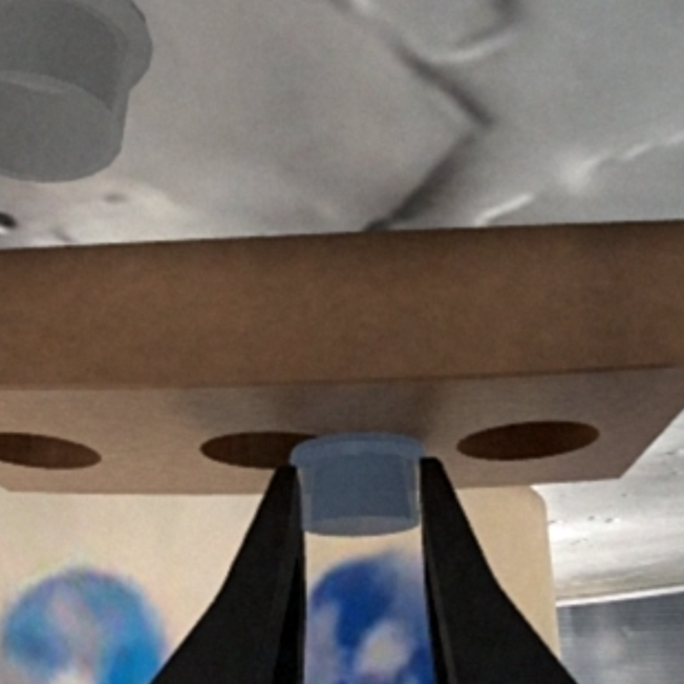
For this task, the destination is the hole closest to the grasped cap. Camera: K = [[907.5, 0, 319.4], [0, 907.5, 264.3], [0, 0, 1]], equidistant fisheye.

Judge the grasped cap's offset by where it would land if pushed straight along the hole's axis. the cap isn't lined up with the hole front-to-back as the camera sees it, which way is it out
forward, toward the camera
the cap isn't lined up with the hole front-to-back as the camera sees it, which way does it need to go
back, away from the camera
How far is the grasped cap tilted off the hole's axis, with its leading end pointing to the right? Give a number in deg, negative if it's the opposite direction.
-1
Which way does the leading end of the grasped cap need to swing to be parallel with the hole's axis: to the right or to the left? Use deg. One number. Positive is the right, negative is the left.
1
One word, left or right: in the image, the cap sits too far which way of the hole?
right
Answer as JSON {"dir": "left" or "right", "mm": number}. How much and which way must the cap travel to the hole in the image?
{"dir": "left", "mm": 14.5}
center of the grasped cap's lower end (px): [358, 451]
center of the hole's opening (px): [272, 451]
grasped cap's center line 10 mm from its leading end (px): [360, 509]
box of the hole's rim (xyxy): [199, 431, 345, 469]
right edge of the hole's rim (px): [346, 451]
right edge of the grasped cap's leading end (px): [426, 449]
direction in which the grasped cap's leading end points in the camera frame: [-0.02, -0.89, 0.46]
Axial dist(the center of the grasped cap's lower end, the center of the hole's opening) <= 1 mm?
yes
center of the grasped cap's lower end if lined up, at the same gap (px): [272, 456]
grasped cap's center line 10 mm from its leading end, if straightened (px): [359, 509]
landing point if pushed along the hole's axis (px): [358, 446]
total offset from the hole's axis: 14.9 mm
